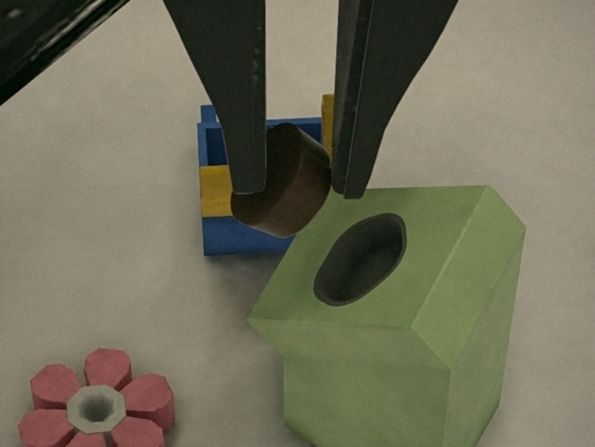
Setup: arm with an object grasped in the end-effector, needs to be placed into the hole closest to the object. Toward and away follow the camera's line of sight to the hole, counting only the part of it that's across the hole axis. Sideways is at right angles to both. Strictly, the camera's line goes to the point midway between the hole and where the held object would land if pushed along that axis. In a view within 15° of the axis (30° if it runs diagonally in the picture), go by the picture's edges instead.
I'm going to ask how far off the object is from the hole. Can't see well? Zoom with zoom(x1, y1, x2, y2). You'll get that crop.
zoom(230, 120, 520, 410)
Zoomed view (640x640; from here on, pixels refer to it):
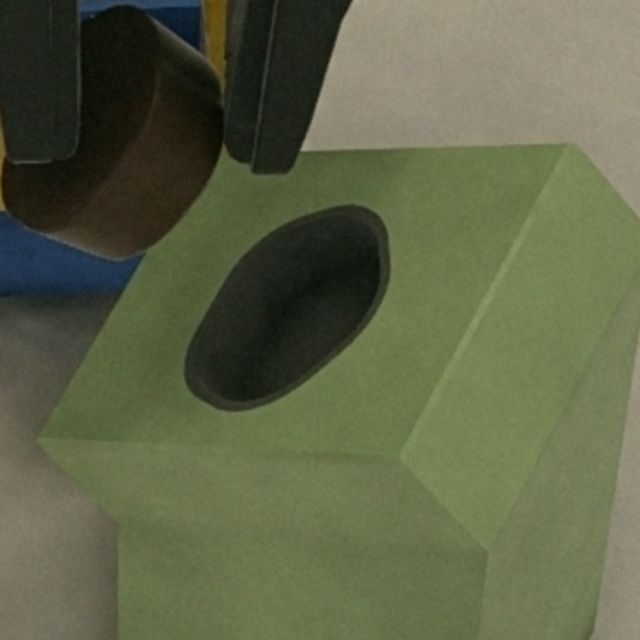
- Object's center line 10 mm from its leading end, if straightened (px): (129, 118)
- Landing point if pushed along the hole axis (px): (309, 312)
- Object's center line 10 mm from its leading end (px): (116, 138)
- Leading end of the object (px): (180, 173)

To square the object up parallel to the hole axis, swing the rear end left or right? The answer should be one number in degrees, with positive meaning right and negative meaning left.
+15
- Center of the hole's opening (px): (288, 306)

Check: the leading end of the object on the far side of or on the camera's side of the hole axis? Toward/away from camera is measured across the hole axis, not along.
Camera's side

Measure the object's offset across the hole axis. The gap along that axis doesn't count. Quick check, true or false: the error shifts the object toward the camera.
True

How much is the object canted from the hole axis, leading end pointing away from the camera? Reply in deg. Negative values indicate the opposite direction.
+3

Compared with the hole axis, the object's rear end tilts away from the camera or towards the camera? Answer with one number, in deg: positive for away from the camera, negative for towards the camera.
-3
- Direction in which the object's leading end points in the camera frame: [0.75, 0.40, 0.53]
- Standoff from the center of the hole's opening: 26.7 mm
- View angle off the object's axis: 58°
